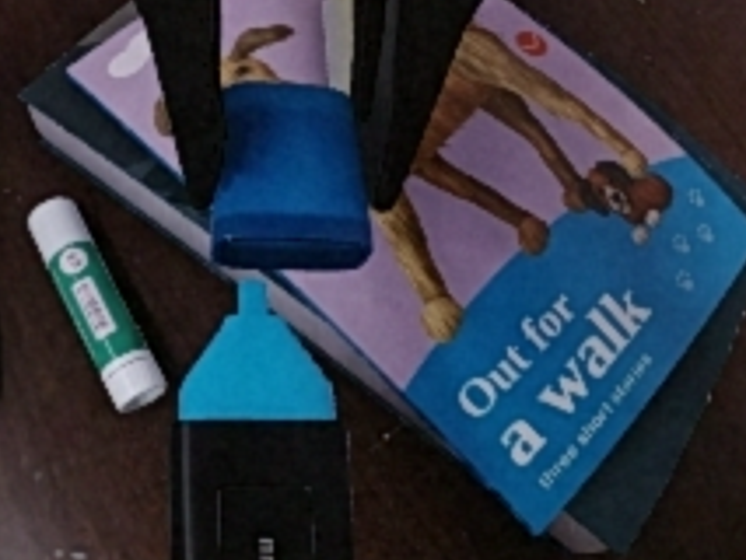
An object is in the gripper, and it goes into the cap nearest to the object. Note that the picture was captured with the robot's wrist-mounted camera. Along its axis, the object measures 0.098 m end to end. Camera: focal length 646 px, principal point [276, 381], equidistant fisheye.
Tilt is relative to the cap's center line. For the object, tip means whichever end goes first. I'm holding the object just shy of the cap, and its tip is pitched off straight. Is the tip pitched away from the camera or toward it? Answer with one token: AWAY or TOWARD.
AWAY
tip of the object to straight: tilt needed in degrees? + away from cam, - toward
-5°
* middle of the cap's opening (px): [292, 255]
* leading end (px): [252, 279]
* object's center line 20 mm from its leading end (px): [255, 395]
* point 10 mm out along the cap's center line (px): [294, 311]
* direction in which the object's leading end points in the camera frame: [-0.04, -0.95, 0.30]
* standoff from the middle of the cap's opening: 0.0040 m
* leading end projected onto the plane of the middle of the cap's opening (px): [252, 256]
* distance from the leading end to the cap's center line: 0.0067 m
